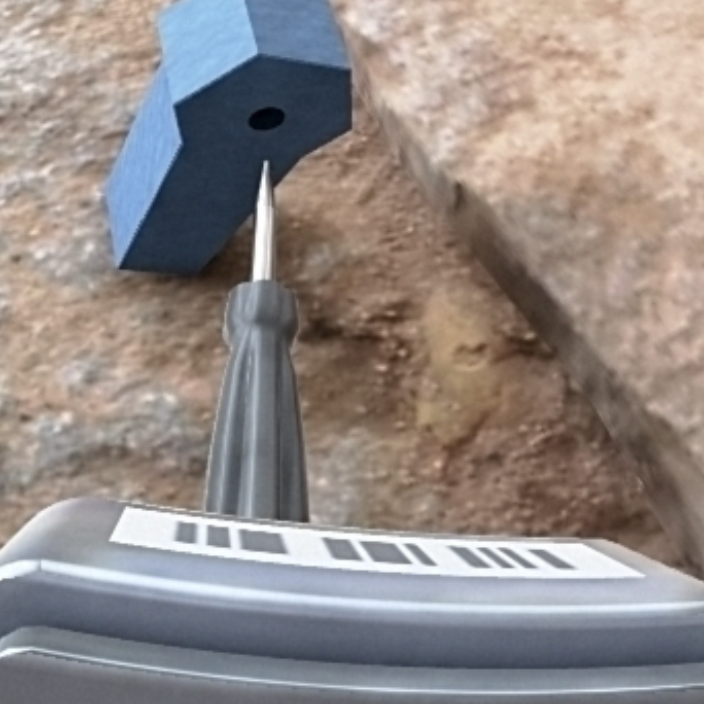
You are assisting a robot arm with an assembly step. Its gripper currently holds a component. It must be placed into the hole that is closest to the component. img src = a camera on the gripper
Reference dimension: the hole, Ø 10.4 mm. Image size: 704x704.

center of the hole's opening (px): (266, 119)
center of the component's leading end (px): (266, 163)
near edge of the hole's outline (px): (263, 108)
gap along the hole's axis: 14 mm
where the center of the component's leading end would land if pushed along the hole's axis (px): (256, 124)
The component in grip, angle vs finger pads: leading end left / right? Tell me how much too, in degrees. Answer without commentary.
1 degree left
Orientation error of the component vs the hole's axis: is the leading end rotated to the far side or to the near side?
far side
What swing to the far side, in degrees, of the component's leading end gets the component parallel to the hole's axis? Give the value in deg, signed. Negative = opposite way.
-20
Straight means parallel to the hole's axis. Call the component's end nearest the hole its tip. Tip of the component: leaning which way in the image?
Right
